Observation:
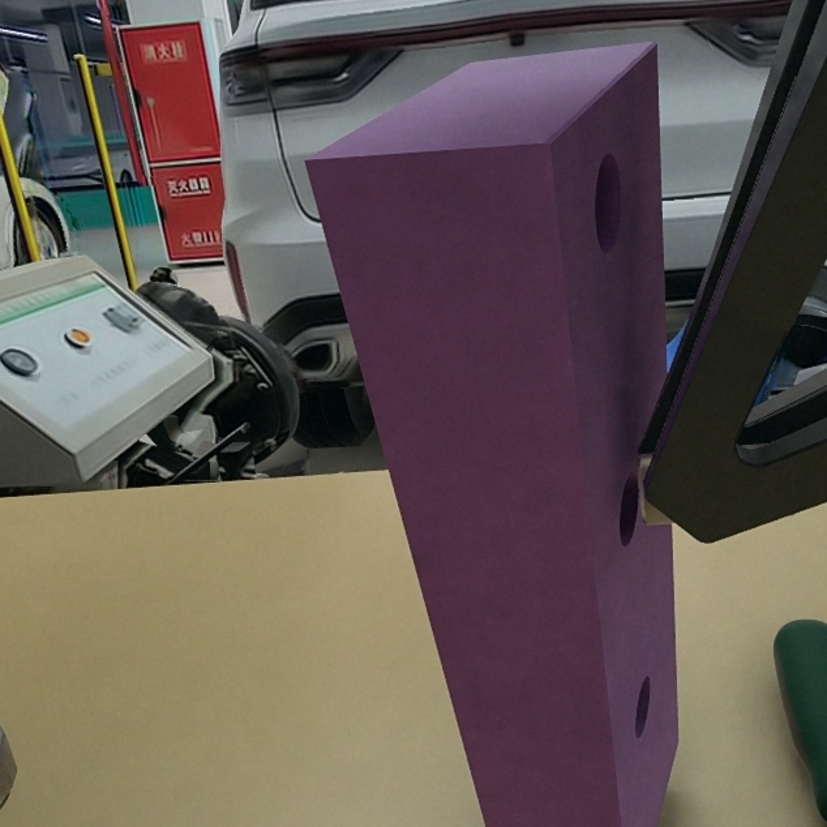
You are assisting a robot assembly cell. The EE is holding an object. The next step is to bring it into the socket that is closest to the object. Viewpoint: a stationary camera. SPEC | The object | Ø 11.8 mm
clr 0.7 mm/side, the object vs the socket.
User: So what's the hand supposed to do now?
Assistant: Swing the object's tail end 10° toward the bottom of the picture and 10° nearer to the camera, pivoting on its leading end. Shift the object 3 mm toward the bottom of the picture and 7 mm further from the camera. Then guide it straight in.

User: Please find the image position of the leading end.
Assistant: (640, 490)

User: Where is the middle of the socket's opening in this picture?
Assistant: (629, 509)

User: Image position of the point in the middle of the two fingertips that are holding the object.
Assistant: (668, 494)

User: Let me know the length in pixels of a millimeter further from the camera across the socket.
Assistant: 1.3

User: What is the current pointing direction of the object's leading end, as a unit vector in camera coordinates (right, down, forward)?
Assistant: [-0.97, 0.08, 0.24]

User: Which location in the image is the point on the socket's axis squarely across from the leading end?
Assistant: (647, 511)

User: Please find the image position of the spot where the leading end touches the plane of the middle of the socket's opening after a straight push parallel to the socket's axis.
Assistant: (622, 488)

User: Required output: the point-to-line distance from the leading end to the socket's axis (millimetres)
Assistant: 8
